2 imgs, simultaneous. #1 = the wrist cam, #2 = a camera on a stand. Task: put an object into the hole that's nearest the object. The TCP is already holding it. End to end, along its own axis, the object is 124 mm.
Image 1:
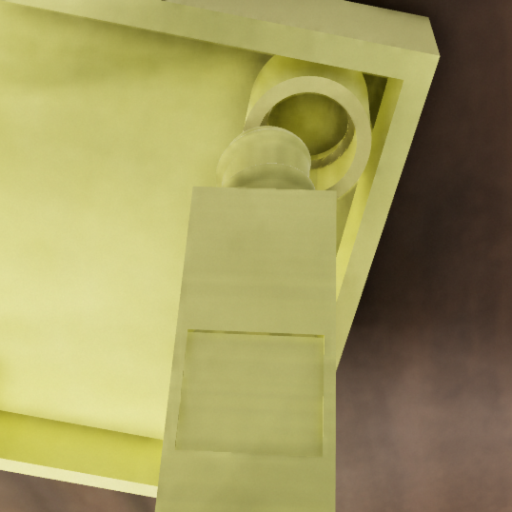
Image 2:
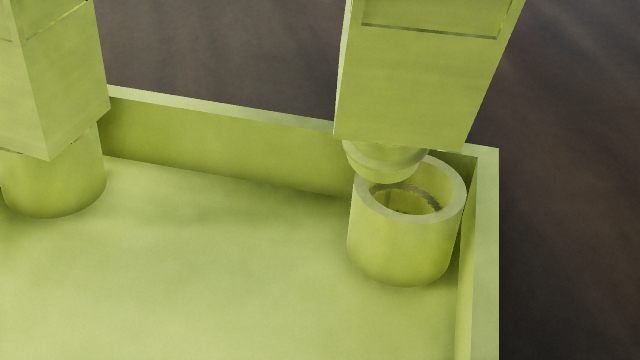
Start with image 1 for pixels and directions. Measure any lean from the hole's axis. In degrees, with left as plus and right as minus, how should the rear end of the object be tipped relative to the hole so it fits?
+2.4°
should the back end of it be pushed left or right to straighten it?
left
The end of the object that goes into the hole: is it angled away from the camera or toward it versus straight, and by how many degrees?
Toward the camera, 18.0°
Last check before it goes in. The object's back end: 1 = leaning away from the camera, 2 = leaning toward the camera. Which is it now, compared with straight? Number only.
1
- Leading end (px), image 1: (267, 160)
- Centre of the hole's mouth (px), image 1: (305, 145)
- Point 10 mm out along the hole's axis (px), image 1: (304, 162)
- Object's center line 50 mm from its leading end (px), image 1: (257, 329)
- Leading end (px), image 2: (383, 153)
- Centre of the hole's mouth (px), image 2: (410, 185)
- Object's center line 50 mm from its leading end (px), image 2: (417, 21)
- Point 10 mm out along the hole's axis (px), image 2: (415, 157)
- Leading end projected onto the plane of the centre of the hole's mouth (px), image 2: (378, 182)
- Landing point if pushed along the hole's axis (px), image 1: (270, 143)
